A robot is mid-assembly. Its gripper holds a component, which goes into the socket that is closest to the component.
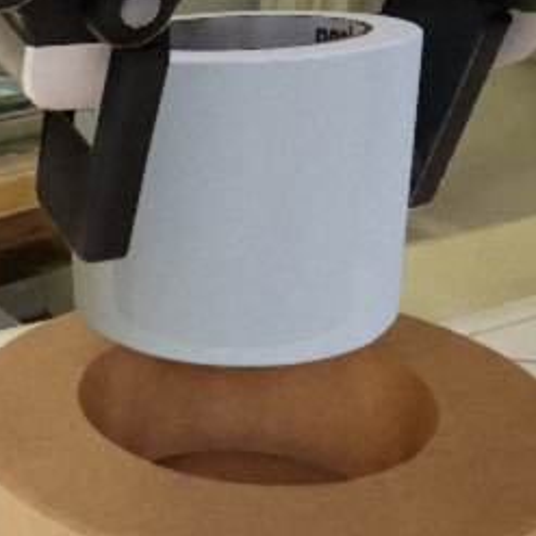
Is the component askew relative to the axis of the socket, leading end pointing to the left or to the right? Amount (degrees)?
Right, 1 degree

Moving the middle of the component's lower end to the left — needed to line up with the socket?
No

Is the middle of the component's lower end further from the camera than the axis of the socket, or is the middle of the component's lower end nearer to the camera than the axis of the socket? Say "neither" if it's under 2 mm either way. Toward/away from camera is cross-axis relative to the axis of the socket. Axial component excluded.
Further

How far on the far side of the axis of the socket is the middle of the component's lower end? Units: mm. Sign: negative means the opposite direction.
17.3

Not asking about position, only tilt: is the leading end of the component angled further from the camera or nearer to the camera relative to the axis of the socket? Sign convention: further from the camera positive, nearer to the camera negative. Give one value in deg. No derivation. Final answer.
2

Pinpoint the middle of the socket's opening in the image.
(250, 390)

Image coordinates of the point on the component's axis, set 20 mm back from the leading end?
(232, 192)

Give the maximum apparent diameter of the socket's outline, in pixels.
362 px

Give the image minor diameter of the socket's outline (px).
161 px

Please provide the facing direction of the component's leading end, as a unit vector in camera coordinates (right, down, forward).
[0.06, 0.93, 0.36]

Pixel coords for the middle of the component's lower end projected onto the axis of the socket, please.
(253, 336)

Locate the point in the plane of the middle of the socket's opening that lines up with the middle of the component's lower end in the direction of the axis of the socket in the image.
(229, 347)
